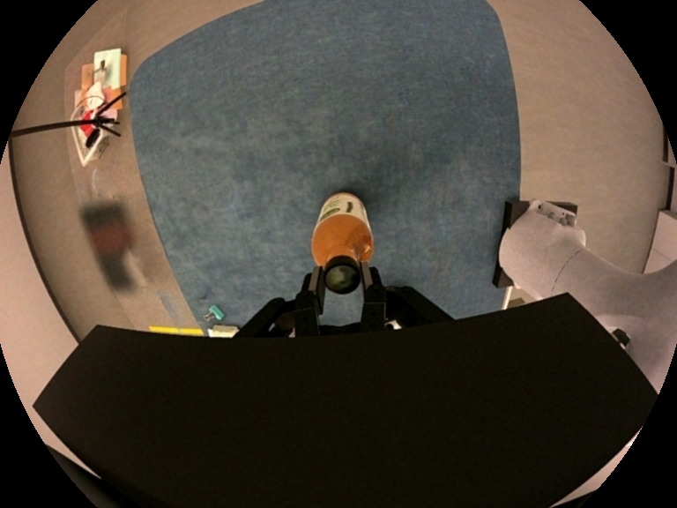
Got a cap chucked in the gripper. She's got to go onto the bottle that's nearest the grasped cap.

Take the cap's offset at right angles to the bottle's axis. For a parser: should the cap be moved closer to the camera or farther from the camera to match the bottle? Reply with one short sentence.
It should be moved farther from the camera.
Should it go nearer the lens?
No
